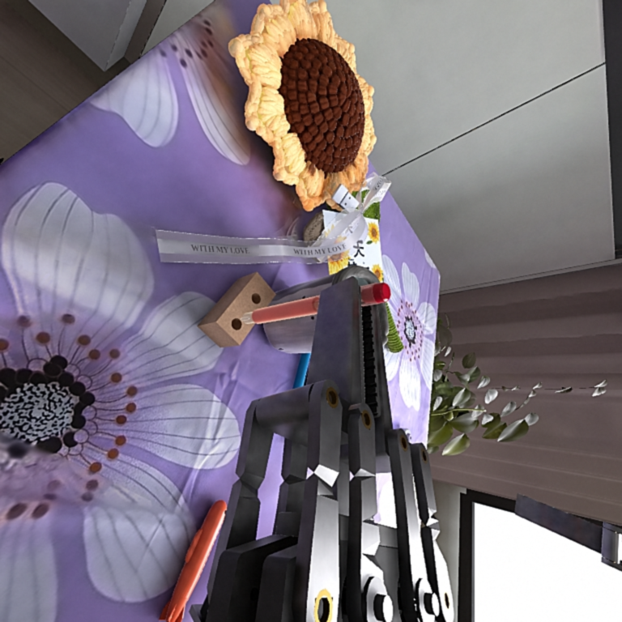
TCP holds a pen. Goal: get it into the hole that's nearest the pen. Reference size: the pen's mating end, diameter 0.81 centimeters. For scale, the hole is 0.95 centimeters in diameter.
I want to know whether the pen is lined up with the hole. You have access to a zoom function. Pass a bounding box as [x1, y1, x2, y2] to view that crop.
[190, 290, 290, 390]
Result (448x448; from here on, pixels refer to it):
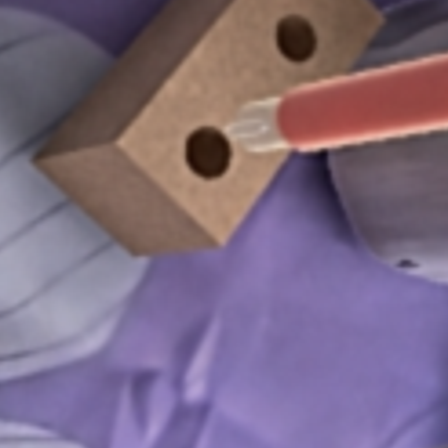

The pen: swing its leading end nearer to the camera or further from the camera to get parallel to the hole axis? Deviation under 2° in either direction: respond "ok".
ok

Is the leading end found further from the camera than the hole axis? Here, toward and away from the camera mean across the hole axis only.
no
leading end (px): x=228, y=132
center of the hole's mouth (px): x=208, y=152
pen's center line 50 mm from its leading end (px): x=427, y=93
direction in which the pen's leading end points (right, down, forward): [-0.73, 0.13, 0.67]
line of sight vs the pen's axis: 35°
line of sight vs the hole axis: 33°
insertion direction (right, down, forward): [-0.73, 0.14, 0.67]
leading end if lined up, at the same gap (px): x=240, y=146
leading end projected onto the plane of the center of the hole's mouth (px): x=197, y=138
